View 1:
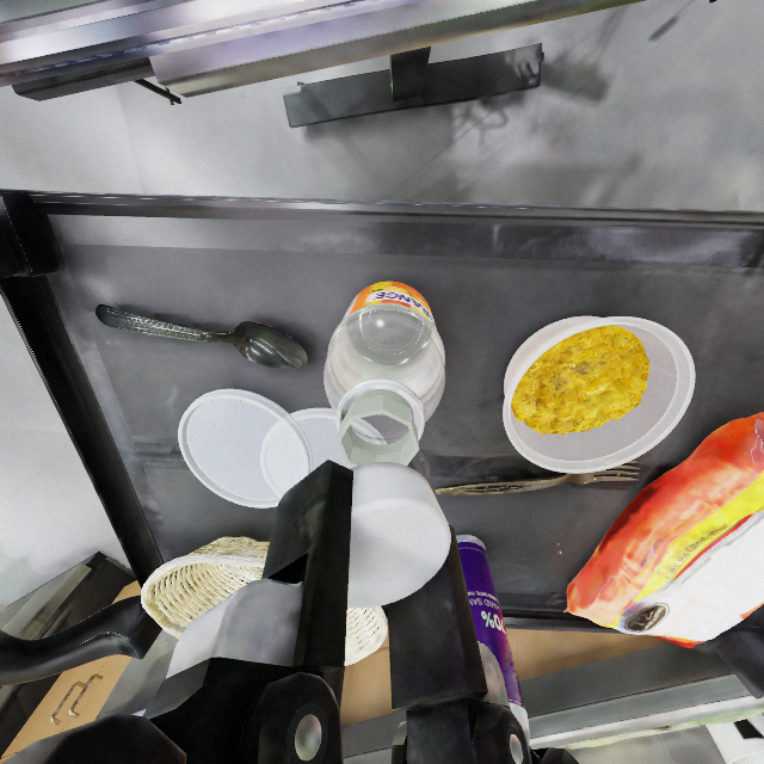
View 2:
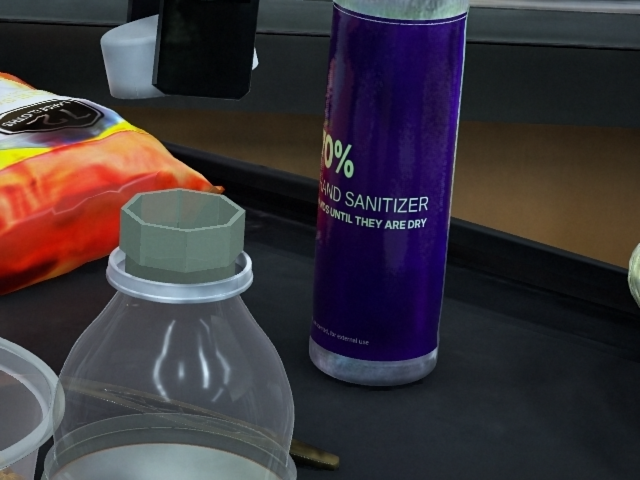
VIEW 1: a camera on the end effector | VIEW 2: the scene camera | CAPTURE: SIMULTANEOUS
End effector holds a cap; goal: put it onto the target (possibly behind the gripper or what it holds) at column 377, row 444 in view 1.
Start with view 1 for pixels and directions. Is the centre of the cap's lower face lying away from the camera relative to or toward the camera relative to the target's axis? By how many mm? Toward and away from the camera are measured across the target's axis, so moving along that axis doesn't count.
Toward, 1.7 mm

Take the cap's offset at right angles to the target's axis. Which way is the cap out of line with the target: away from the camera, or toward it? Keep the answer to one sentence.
It is out of line toward the camera.

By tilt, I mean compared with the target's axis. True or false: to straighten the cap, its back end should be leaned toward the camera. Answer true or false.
false

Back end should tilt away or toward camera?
away

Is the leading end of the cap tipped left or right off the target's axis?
Left
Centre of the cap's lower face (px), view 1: (371, 515)
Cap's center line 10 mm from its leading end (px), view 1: (380, 546)
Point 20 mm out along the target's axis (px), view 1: (374, 486)
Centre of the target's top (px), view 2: (183, 209)
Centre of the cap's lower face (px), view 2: (184, 79)
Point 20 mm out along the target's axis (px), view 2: (187, 128)
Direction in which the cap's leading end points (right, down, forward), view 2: [0.20, 0.95, 0.25]
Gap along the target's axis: 32.1 mm
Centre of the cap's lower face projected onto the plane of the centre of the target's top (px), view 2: (179, 210)
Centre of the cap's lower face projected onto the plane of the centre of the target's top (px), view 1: (378, 441)

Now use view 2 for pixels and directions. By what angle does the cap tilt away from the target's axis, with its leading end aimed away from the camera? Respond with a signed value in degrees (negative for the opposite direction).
-7

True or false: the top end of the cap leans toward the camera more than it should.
False

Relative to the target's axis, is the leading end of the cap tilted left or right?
Right
